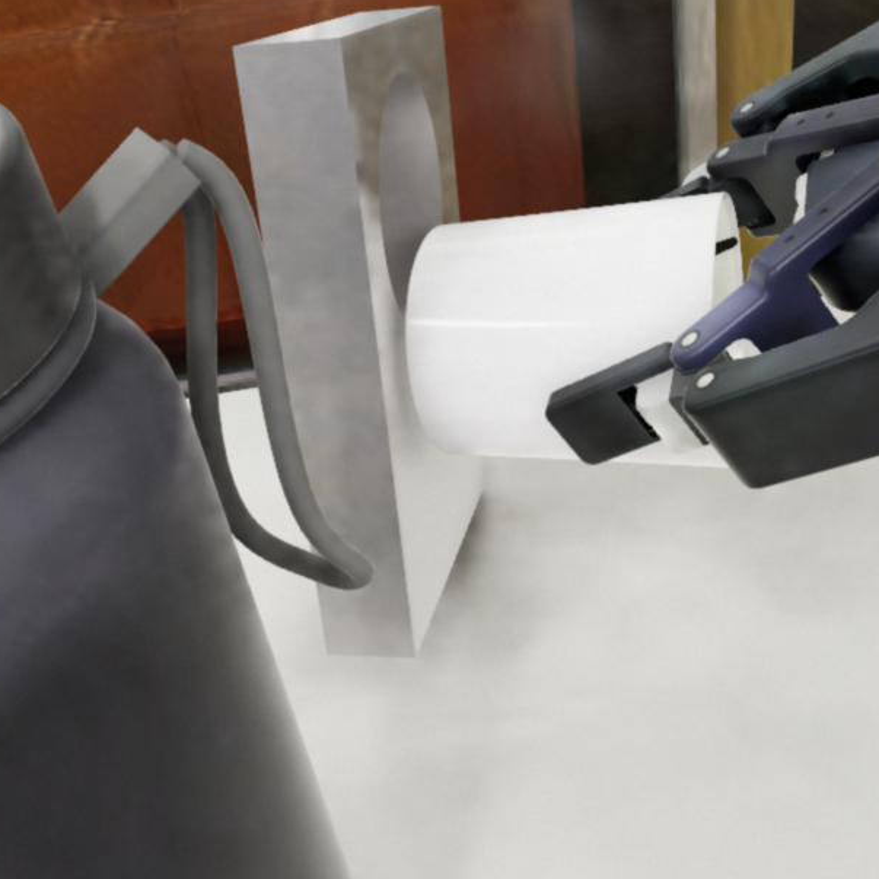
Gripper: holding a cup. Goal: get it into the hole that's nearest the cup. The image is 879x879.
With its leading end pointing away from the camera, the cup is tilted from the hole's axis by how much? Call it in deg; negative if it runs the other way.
7.1
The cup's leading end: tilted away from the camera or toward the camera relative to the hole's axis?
Away
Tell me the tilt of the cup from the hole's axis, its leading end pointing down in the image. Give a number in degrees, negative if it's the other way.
0.9
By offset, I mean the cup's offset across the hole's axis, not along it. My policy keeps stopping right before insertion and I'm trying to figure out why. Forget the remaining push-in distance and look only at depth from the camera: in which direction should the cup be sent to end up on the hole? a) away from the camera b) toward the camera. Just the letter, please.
b
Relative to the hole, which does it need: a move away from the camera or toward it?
toward
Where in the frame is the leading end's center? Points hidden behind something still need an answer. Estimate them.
[446, 340]
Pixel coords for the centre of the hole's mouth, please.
[414, 202]
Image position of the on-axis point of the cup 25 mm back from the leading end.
[530, 337]
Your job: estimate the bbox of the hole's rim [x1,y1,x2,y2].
[378, 70, 442, 329]
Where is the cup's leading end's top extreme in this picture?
[440, 224]
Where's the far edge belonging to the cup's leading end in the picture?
[482, 333]
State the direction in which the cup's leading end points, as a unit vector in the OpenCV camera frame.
[-0.94, 0.00, 0.34]
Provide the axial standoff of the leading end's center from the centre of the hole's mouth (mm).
6
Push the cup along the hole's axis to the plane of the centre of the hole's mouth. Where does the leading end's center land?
[425, 340]
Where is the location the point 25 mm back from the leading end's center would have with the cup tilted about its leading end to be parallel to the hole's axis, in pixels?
[533, 338]
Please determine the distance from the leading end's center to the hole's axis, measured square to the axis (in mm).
40
